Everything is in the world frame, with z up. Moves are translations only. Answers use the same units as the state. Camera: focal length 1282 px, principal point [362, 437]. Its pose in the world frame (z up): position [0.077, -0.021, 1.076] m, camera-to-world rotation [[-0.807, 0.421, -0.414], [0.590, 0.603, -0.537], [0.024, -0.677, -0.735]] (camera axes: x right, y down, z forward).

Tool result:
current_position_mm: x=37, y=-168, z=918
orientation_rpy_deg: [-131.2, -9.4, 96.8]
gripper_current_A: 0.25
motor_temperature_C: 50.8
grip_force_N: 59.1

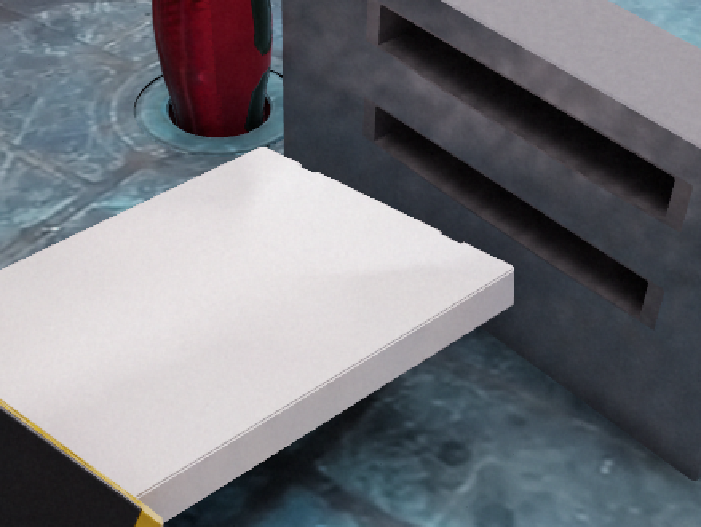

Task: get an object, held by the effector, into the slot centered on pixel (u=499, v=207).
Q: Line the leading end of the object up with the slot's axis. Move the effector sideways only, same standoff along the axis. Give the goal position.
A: x=36, y=-155, z=918

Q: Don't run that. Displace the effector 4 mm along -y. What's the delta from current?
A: x=0, y=-4, z=0
